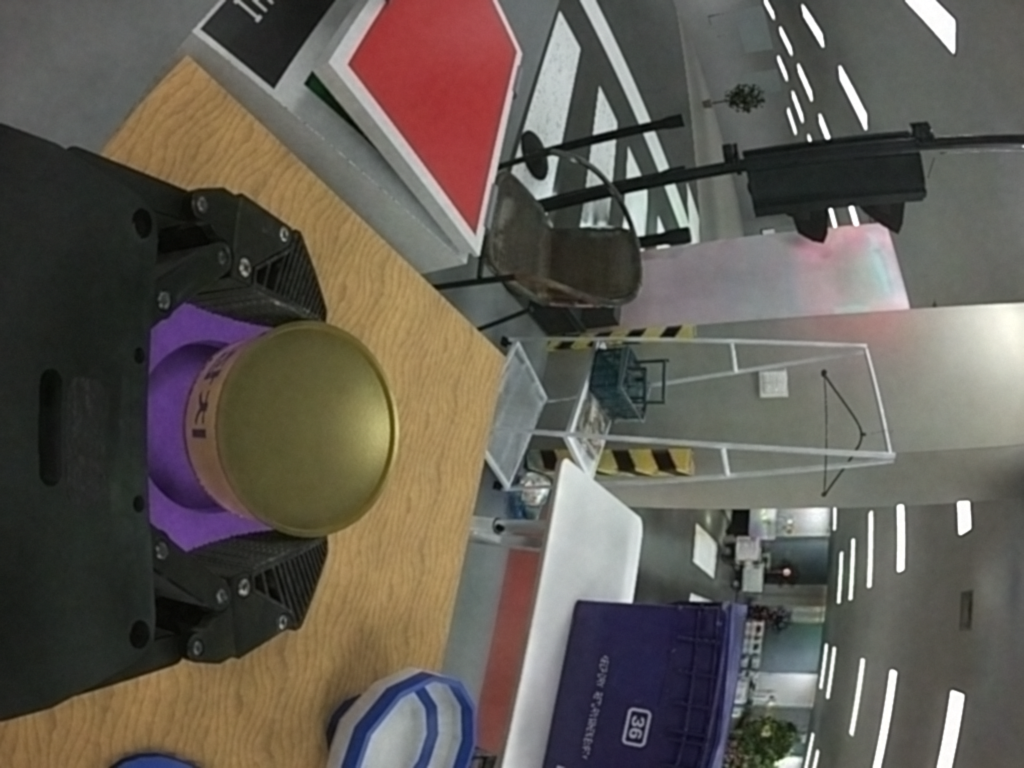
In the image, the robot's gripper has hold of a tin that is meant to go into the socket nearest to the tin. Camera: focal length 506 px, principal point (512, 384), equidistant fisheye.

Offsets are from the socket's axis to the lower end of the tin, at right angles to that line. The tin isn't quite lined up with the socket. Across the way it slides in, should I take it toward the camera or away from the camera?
toward
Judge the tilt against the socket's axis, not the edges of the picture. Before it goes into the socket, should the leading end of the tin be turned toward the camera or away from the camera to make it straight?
toward
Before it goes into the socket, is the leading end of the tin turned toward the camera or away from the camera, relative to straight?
away
